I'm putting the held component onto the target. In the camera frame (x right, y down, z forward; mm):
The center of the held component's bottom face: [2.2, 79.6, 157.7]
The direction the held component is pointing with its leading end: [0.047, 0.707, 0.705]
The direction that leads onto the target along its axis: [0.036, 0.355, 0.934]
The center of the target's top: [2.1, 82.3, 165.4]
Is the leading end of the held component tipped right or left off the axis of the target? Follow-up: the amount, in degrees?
right, 1°
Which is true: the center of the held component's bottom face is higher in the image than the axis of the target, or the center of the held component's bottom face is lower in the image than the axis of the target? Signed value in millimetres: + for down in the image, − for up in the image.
0
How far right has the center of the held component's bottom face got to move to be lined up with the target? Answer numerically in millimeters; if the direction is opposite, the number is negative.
0
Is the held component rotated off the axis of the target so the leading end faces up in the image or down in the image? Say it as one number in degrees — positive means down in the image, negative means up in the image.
24
